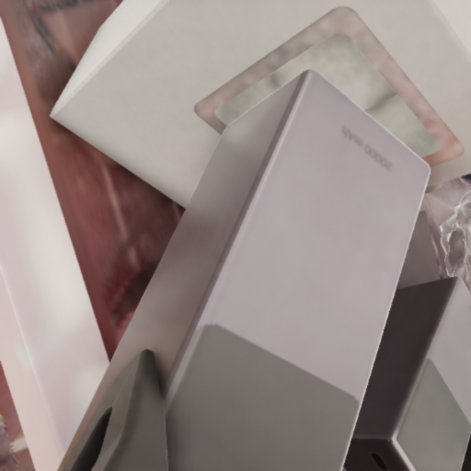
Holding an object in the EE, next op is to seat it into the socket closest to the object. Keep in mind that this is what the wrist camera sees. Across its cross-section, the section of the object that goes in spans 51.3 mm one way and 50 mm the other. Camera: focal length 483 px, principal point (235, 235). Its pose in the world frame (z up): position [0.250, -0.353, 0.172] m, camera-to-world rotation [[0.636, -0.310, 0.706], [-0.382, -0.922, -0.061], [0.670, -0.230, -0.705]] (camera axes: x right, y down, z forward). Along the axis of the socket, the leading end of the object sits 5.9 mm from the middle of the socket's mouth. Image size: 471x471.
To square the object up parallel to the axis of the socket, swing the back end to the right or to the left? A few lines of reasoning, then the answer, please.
Leading end at (322, 142)
50 mm back along its center line: (268, 278)
If it were straight, that would be at (298, 277)
The difference has a component of 29.5 px to the left
At about 3.53 px/mm, that's 29.5 / 3.53 = 8.4 mm
Its back end leans asin(8.4 / 50) = 10° that way, so its leading end points to the right
So: Right
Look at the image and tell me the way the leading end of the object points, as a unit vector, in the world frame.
[0.75, 0.63, 0.21]
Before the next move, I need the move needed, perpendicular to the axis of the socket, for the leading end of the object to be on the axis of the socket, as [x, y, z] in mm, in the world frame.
[0.1, -0.1, -0.6]
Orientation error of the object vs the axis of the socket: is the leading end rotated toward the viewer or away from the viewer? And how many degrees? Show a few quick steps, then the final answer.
If it were straight, the object would be seen about 48° from end-on
It's seen about 56° from end-on
Its back end leans 56 - 48 = 8° away from the viewer, so its leading end points toward the viewer
So: Toward, 8°
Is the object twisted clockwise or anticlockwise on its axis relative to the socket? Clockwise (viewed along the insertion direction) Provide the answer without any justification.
Anticlockwise
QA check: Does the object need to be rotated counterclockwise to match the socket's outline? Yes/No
No
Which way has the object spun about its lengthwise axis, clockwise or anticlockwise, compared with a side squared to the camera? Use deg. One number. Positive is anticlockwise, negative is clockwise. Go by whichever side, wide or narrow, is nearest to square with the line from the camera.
-28
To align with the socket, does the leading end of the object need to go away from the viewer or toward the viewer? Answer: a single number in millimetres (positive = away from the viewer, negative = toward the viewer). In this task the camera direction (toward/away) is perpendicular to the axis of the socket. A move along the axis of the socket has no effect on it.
0.5
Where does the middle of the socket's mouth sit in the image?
(324, 130)
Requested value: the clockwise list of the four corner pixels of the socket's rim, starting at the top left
(211, 112), (341, 27), (444, 149), (312, 197)
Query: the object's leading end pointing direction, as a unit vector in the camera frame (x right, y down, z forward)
[0.38, -0.86, 0.34]
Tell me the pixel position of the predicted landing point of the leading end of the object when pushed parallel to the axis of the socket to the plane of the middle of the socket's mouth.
(325, 129)
